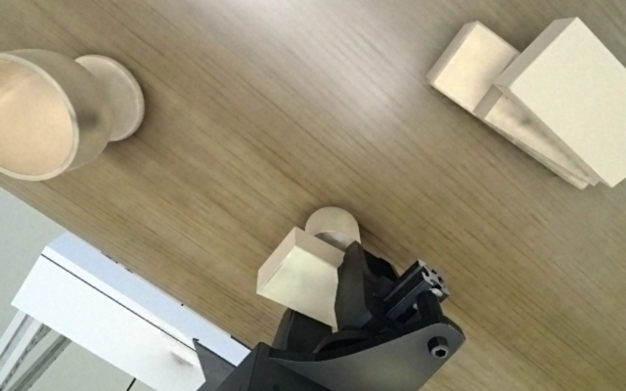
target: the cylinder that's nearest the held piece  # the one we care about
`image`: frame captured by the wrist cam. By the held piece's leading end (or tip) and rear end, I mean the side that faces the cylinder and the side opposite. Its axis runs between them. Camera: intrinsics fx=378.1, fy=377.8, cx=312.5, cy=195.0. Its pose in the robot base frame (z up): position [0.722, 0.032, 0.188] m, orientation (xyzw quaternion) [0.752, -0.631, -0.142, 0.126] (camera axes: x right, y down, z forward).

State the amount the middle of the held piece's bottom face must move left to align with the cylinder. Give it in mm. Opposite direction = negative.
-0.2
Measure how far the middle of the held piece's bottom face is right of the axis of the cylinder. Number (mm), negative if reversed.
-0.2
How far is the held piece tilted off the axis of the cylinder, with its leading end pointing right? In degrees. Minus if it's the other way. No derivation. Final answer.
-6.0
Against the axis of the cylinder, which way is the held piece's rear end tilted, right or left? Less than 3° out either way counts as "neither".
right
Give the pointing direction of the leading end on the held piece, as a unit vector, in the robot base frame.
[0.14, 0.13, -0.98]
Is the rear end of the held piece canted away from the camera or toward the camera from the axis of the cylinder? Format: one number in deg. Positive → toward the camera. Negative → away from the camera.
-9.3
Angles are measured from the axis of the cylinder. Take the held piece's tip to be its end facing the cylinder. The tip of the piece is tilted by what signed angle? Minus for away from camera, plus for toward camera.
+9.3°
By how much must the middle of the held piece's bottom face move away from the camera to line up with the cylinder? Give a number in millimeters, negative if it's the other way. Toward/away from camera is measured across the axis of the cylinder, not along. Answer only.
-5.5
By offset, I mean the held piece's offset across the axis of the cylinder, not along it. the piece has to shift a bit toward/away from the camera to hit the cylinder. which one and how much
toward, 5.5 mm
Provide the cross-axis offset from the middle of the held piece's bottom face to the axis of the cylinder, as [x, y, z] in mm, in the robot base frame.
[5.4, 0.7, 0.0]
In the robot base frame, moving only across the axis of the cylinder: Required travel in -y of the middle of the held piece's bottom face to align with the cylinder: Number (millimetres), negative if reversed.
-0.7
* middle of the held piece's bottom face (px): [331, 276]
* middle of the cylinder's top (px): [331, 258]
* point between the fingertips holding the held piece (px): [336, 285]
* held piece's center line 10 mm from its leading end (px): [333, 292]
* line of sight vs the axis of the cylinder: 31.1°
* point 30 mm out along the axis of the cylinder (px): [331, 297]
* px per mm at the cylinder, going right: 2.1
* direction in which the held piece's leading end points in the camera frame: [-0.05, -0.51, 0.86]
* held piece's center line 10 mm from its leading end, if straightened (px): [330, 289]
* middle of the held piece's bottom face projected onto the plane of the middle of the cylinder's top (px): [331, 268]
